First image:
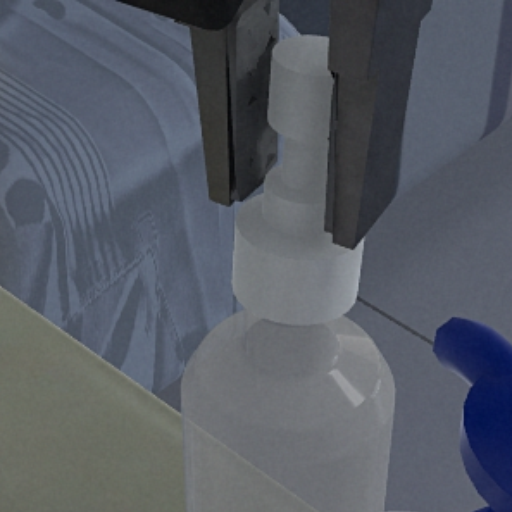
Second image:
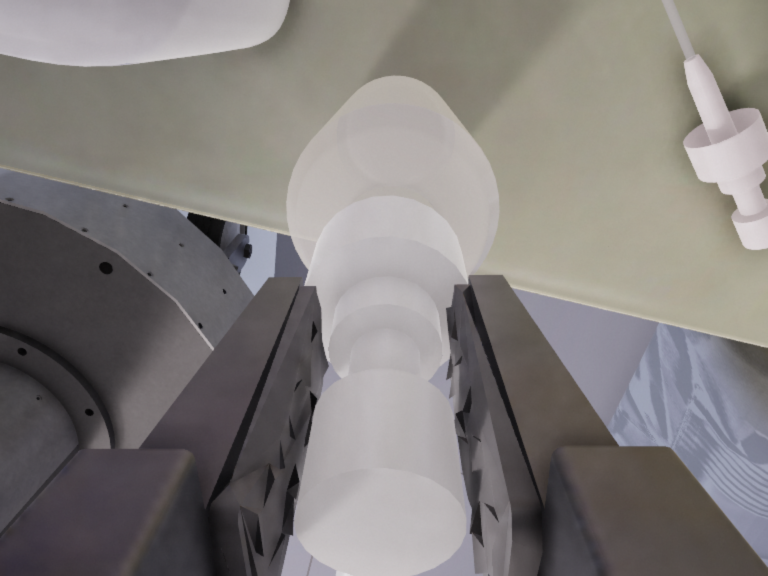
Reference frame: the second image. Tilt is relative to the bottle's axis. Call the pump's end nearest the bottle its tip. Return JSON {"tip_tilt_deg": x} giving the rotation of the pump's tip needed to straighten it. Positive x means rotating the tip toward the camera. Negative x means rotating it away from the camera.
{"tip_tilt_deg": -9}
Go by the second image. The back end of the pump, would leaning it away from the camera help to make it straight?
No
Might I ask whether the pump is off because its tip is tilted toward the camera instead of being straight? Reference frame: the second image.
Yes
